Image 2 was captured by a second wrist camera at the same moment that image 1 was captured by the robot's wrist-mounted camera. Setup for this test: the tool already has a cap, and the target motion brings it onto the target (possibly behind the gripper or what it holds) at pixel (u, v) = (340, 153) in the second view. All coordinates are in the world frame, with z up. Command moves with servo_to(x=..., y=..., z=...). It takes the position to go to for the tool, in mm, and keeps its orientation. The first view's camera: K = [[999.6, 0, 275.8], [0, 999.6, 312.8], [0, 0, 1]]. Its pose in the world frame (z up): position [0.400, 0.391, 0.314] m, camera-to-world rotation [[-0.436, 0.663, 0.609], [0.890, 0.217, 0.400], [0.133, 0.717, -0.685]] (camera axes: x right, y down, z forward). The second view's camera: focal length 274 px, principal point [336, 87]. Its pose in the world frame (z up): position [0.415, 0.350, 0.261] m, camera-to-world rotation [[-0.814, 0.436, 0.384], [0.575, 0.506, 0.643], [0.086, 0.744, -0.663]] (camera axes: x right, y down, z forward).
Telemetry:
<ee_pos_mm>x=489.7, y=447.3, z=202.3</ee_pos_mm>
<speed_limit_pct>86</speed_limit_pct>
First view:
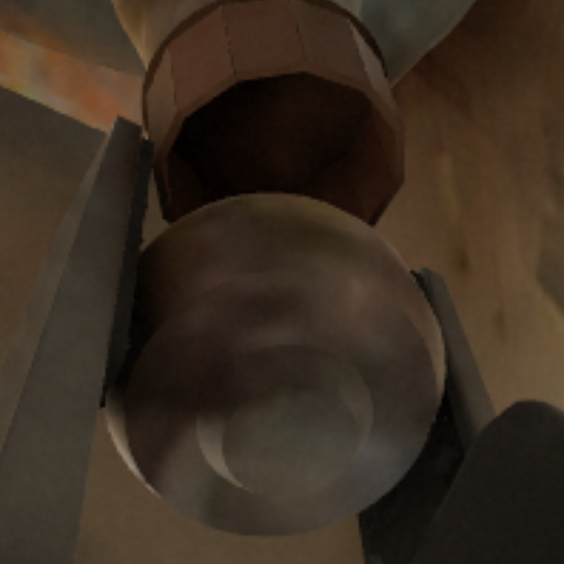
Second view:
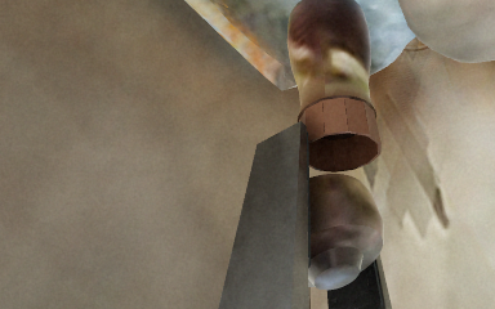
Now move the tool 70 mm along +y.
servo_to(x=489.7, y=517.3, z=202.3)

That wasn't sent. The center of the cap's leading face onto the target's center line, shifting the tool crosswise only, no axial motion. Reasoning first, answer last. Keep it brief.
Now at x=489.7, y=447.3, z=202.3
Move by x=-11.8, y=-0.1, z=0.0
x: 489.7 - 11.8 = 477.9
y: 447.3 - 0.1 = 447.2
z: 202.3 + 0.0 = 202.3
Answer: servo_to(x=477.9, y=447.2, z=202.3)
